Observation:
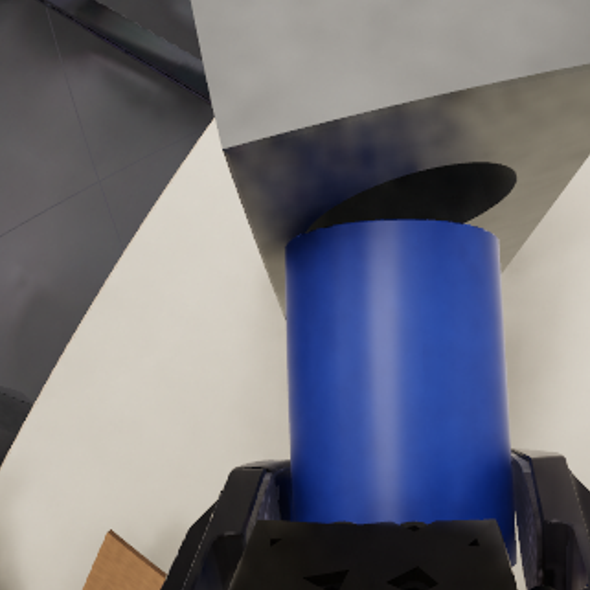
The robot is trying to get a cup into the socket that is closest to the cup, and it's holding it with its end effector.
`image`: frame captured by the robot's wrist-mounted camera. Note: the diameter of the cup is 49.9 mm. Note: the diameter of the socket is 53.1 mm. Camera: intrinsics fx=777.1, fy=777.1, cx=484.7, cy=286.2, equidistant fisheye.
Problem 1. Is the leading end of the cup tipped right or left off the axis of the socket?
Right
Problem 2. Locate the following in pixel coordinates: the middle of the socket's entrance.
[411, 213]
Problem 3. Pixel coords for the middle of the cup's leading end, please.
[392, 247]
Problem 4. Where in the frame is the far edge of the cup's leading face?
[401, 268]
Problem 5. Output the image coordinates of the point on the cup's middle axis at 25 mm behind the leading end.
[396, 353]
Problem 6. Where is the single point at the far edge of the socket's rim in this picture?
[418, 241]
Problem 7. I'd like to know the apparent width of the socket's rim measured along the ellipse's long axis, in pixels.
224
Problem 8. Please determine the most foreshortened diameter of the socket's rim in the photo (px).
67
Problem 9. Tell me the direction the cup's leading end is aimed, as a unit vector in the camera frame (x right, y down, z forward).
[-0.06, -0.98, 0.17]
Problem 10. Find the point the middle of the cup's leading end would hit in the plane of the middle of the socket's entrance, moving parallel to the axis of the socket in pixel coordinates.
[383, 220]
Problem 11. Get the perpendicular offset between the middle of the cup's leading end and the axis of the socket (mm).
6.8
